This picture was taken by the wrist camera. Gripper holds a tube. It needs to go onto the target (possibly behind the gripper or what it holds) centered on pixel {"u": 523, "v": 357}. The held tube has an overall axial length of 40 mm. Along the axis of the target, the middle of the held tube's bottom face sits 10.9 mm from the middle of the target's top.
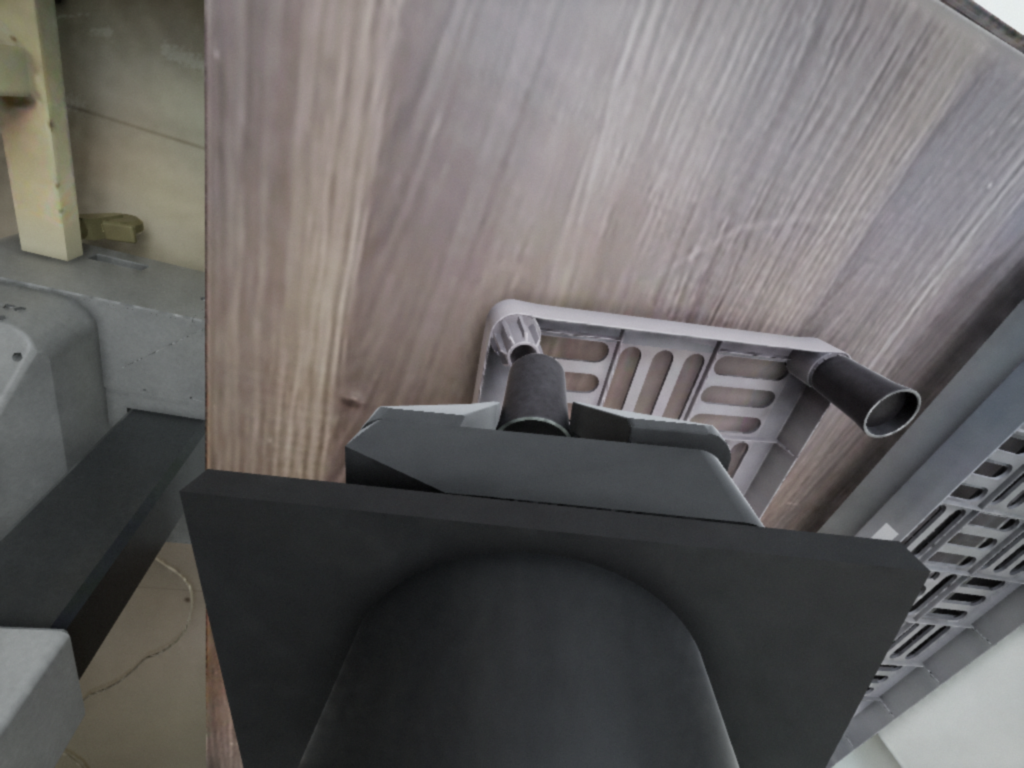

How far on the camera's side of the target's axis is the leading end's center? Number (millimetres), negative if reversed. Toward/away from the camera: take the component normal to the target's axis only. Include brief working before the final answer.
Leading end at [537, 374], target at [523, 357]
Gap along the axis ≈ 10.9 mm
Pushed straight on, it lands at [532, 361]
Its miss has a component of 7.0 px further from the camera
Scale that way ≈ 2.05 px/mm
Offset = 7.0 / 2.05 = 3.4 mm
Final answer: -3.4
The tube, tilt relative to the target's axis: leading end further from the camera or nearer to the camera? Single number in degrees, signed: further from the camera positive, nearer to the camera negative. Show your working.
Leading end at [537, 374]
30 mm back along its center line: [533, 426]
If it were straight, that would be at [553, 416]
The difference has a component of 4.7 px further from the camera
At about 2.27 px/mm, that's 4.7 / 2.27 = 2.1 mm
Its rear end leans asin(2.1 / 30) = 4° that way, so its leading end points nearer to the camera
Final answer: -4
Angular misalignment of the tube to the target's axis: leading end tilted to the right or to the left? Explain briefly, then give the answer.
Leading end at [537, 374]
30 mm back along its center line: [533, 426]
If it were straight, that would be at [553, 416]
The difference has a component of 21.9 px to the left
At about 2.84 px/mm, that's 21.9 / 2.84 = 7.7 mm
Its rear end leans asin(7.7 / 30) = 15° that way, so its leading end points to the right
Final answer: right
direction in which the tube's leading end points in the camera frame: [0.08, -0.63, 0.77]
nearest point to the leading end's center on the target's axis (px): [528, 369]
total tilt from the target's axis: 15 deg
